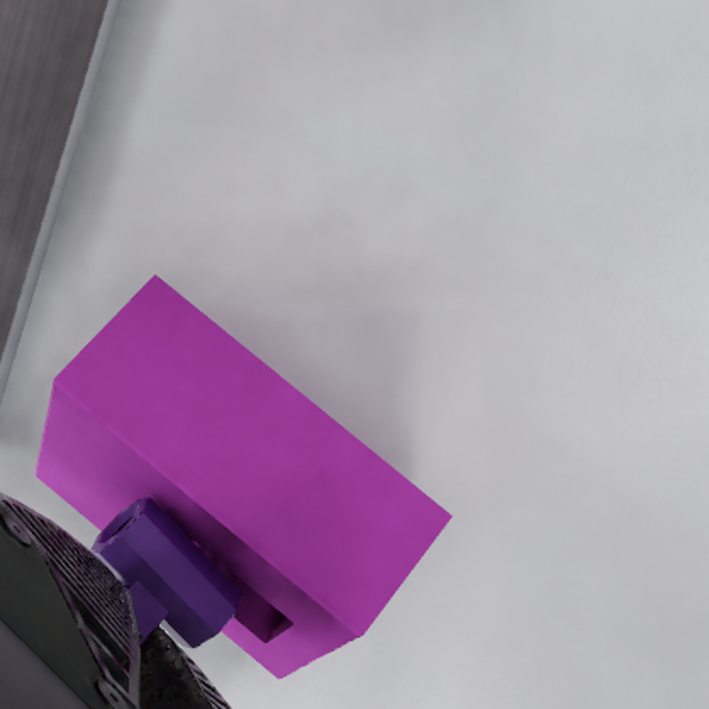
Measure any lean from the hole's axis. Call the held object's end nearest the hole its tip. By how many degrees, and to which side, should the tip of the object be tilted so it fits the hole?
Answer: 2° to the left
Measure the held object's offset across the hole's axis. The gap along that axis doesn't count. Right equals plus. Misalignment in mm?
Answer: -7.7 mm
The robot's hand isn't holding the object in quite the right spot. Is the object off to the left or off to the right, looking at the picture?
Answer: It's off to the left.
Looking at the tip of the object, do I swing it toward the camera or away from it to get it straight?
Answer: Away
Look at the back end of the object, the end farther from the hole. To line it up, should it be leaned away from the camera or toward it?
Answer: Toward it
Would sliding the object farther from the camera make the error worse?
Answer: No
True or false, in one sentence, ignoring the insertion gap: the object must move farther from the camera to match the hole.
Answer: True, it must move farther from the camera.
